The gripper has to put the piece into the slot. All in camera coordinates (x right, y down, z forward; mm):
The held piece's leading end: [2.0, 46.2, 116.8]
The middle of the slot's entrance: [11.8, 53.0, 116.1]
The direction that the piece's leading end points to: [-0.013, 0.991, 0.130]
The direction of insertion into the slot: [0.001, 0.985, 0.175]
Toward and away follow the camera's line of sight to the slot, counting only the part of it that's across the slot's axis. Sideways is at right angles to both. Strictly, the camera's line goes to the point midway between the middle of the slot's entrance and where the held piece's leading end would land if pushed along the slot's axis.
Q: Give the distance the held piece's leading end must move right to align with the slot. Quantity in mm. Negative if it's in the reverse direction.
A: +10

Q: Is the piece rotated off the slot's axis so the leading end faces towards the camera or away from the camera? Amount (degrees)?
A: towards, 2.6°

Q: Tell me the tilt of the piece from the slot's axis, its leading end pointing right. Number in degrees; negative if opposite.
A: -0.6

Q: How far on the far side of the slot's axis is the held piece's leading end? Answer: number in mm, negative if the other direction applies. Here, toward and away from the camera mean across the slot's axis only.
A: +1
